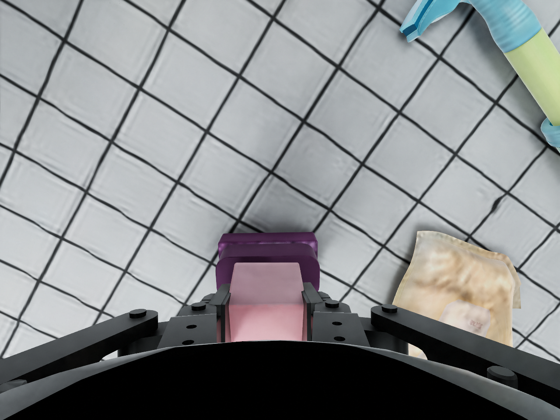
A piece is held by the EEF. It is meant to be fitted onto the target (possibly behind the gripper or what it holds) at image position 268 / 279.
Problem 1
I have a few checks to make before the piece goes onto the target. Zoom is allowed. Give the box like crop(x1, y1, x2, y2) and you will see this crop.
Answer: crop(150, 180, 360, 390)
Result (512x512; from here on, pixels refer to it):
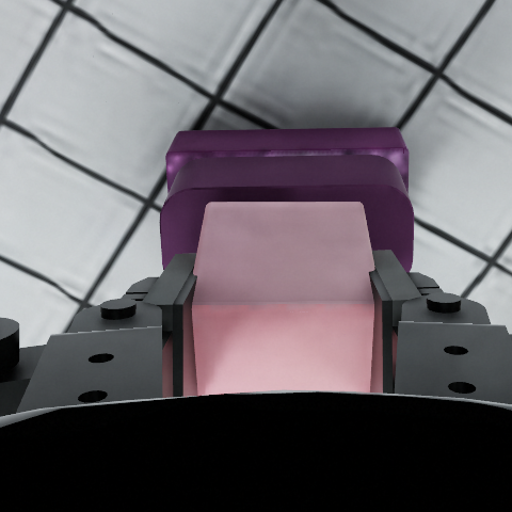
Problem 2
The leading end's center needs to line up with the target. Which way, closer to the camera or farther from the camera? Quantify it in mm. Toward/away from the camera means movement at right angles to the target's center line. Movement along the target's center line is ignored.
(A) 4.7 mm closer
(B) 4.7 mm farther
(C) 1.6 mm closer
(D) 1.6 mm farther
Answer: D
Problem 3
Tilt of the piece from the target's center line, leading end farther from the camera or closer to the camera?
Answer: Closer
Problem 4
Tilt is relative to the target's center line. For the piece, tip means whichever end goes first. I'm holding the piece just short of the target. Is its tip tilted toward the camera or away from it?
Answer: Toward the camera.
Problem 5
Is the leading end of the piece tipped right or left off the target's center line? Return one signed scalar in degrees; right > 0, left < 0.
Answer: -1.1
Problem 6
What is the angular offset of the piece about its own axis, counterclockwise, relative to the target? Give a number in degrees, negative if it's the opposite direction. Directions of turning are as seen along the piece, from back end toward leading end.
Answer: -1.5
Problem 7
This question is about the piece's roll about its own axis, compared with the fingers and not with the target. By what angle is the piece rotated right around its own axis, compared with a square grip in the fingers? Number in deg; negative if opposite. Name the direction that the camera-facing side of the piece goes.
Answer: +0.7
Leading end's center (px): (284, 263)
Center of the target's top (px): (287, 241)
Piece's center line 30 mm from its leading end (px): (284, 368)
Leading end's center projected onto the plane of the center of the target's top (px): (285, 235)
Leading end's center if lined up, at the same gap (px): (286, 269)
